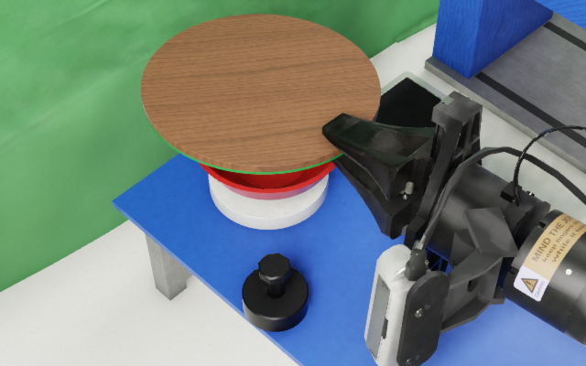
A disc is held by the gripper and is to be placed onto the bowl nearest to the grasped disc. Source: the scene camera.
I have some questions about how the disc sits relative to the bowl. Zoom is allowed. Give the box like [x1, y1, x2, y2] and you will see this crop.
[50, 0, 410, 360]
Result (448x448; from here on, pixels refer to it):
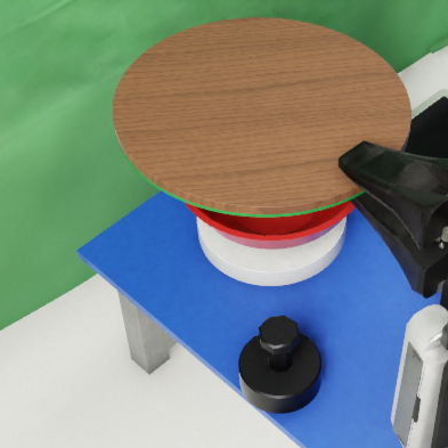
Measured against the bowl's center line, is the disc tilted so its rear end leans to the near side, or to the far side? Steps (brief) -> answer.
Lower end at [262, 114]
10 mm back along its center line: [262, 99]
If it were straight, that would be at [262, 100]
The difference has a component of 1.1 px to the far side
At about 1.33 px/mm, that's 1.1 / 1.33 = 0.8 mm
Its rear end leans asin(0.8 / 10) = 5° that way, so its lower end points to the near side
Final answer: Far side
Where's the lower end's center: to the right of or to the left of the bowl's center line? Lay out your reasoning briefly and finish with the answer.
Lower end at [262, 114], bowl at [272, 164]
Gap along the axis ≈ 23.9 mm
Pushed straight on, it lands at [263, 145]
Its miss has a component of 8.1 px left
Scale that way ≈ 1.86 px/mm
Offset = 8.1 / 1.86 = 4.4 mm
Final answer: Left
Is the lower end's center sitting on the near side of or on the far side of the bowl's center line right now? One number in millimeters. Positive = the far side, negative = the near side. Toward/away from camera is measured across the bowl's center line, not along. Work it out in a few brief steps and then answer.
Lower end at [262, 114], bowl at [272, 164]
Gap along the axis ≈ 23.9 mm
Pushed straight on, it lands at [263, 145]
Its miss has a component of 19.3 px to the far side
Scale that way ≈ 1.34 px/mm
Offset = 19.3 / 1.34 = 14.4 mm
Final answer: 14.4
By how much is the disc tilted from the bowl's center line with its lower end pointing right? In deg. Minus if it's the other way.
-3
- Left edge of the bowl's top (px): [173, 168]
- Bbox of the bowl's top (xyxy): [174, 96, 370, 240]
